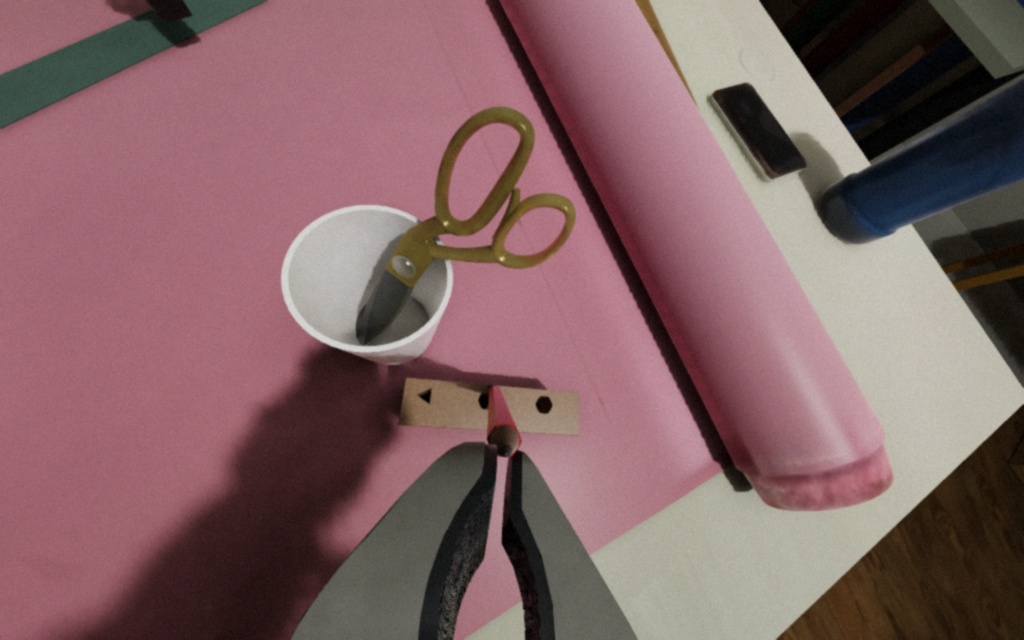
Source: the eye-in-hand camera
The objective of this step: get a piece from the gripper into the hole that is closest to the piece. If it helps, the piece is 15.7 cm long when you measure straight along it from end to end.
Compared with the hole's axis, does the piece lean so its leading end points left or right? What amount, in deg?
Right, 9.4 deg

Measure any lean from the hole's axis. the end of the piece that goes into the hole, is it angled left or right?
right

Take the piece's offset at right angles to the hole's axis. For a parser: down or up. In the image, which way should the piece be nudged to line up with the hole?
down

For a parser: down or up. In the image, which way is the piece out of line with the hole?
up

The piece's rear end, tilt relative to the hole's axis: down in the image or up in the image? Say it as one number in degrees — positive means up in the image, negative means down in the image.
-8.3

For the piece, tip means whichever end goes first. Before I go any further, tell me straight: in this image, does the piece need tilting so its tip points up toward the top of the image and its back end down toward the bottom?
No
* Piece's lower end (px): [495, 391]
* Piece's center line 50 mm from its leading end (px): [496, 399]
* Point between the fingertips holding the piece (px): [502, 441]
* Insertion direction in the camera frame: [-0.23, 0.27, 0.93]
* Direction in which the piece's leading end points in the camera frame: [-0.07, 0.14, 0.99]

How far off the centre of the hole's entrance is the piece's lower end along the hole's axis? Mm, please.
Unclear from nearly end-on: about 0 to 11 mm. A look from the side would settle it.
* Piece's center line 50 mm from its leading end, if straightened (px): [512, 385]
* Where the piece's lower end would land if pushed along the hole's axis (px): [494, 391]
